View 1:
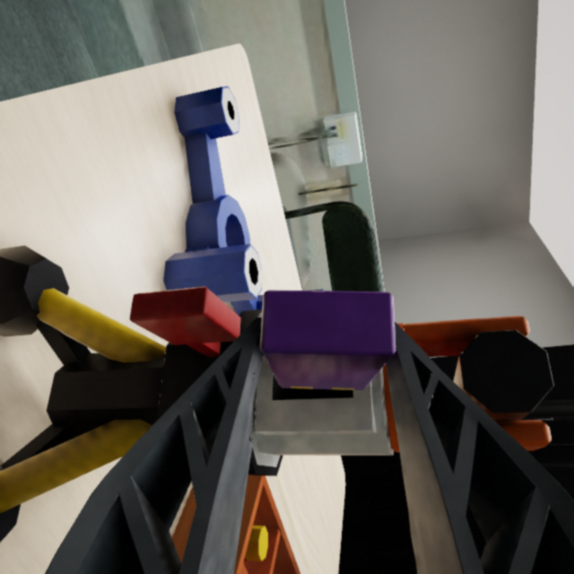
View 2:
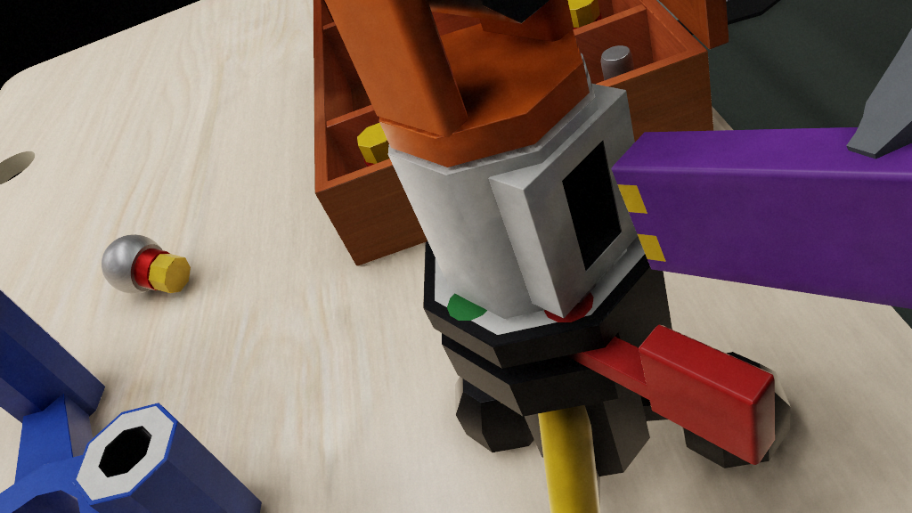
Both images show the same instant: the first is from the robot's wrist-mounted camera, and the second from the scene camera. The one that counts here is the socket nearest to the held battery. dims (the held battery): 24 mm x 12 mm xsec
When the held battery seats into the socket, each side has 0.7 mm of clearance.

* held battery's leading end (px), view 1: x=322, y=367
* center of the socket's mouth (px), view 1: x=311, y=377
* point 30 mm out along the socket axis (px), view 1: x=283, y=352
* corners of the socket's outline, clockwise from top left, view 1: x=273, y=358, x=352, y=353, x=353, y=398, x=271, y=400
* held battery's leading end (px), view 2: x=645, y=202
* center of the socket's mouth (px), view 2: x=594, y=208
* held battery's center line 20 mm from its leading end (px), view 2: x=749, y=209
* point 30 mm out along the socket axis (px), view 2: x=734, y=256
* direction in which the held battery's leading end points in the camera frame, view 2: [-0.63, -0.12, 0.76]
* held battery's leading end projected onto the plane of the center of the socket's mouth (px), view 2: x=589, y=185
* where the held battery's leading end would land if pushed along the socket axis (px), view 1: x=331, y=377

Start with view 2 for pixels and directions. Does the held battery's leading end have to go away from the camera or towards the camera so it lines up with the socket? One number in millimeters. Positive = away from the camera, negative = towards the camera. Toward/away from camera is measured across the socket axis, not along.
4

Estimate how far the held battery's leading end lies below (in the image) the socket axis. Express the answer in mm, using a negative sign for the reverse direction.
-4

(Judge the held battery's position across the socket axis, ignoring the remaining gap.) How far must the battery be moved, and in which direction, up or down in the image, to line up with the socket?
4 mm down

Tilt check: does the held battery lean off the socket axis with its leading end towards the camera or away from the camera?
away

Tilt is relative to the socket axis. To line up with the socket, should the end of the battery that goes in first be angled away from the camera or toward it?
toward

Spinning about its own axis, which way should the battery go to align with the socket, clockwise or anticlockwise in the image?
It should go anticlockwise.

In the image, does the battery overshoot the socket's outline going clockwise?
Yes.

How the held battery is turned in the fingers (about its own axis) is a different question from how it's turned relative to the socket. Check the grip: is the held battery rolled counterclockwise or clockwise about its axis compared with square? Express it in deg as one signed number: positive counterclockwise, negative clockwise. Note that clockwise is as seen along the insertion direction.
-0.4
